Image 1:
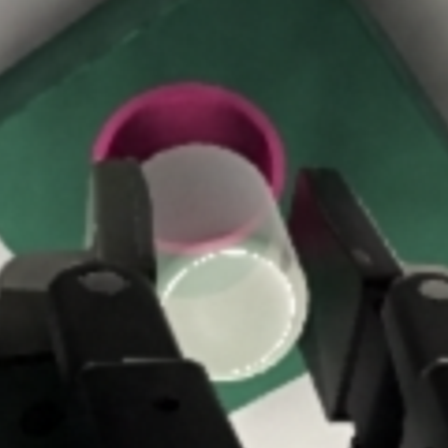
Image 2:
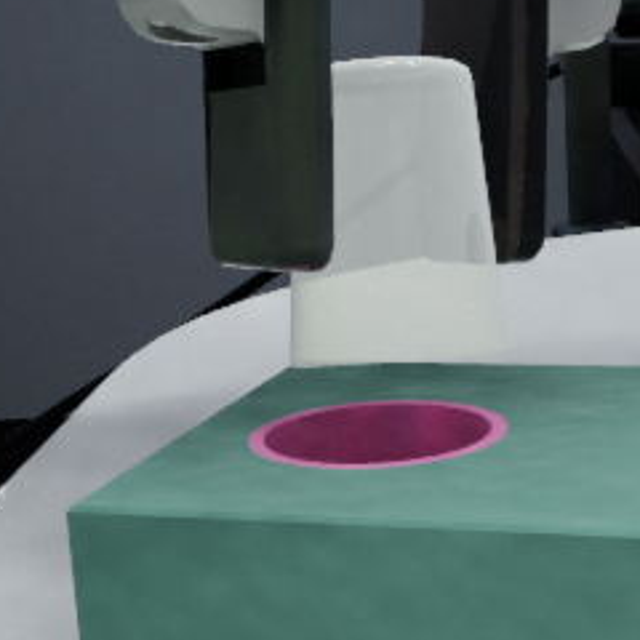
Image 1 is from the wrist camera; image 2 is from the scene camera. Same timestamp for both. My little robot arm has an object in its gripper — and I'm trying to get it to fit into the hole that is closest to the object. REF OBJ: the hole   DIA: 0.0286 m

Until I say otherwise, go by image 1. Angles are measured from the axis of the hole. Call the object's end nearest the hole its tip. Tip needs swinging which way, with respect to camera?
Toward the camera.
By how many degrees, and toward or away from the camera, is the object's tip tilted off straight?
11 degrees, away from the camera.
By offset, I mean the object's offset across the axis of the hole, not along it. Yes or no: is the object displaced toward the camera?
No
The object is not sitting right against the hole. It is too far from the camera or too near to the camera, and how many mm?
Too far from the camera, by 4 mm.
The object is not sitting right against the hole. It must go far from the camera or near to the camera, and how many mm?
Near to the camera, by 4 mm.
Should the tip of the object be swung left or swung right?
It should be swung right.
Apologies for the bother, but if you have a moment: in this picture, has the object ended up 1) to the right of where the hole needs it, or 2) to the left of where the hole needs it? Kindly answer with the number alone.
1
